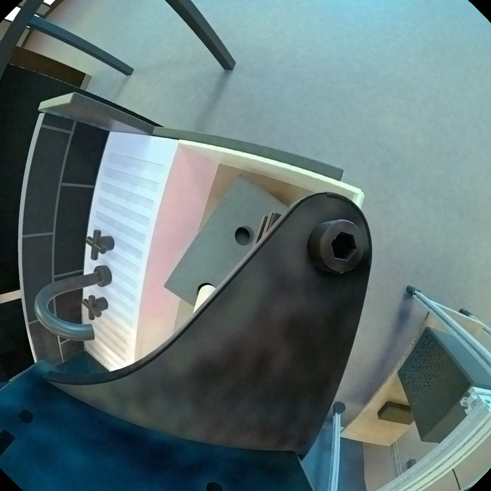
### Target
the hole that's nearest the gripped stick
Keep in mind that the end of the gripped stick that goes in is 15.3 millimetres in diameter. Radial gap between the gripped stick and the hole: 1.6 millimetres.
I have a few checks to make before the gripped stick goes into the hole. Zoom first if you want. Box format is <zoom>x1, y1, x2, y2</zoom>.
<zoom>160, 240, 260, 340</zoom>
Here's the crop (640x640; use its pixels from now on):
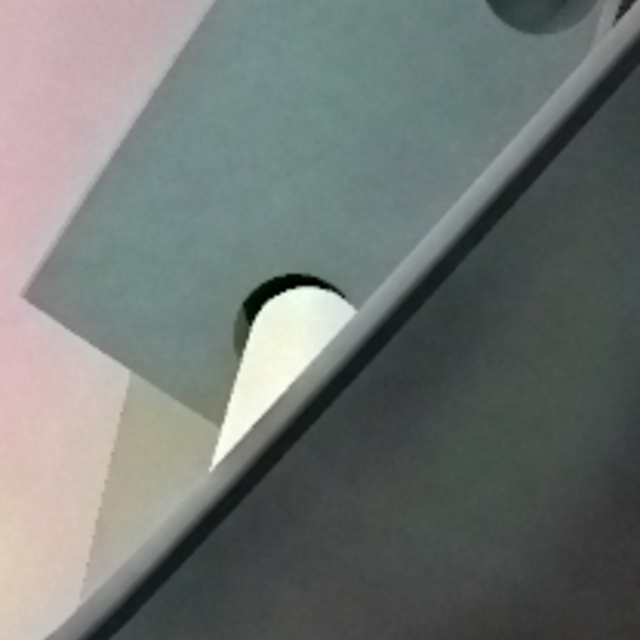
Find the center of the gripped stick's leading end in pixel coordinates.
(308, 344)
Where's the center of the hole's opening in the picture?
(296, 336)
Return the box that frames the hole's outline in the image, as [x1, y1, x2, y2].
[233, 274, 360, 397]
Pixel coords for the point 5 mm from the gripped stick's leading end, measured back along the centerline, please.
(307, 353)
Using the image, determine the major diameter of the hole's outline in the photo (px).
127 px
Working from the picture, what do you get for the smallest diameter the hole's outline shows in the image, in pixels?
123 px
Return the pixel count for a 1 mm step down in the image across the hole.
6.8
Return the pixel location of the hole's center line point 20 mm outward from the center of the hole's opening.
(294, 370)
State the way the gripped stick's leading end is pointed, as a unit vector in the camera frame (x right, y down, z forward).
[-0.14, -0.01, 0.99]
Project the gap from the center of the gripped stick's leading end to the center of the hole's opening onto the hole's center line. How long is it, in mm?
Unclear from nearly end-on: about 11 to 33 mm. A side view would settle it.
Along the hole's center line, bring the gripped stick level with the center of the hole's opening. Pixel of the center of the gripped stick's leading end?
(310, 306)
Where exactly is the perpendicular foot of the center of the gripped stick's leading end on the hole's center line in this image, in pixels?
(293, 377)
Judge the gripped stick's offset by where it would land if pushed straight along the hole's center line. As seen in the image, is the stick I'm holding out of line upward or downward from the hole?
upward
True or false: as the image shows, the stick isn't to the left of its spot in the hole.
True
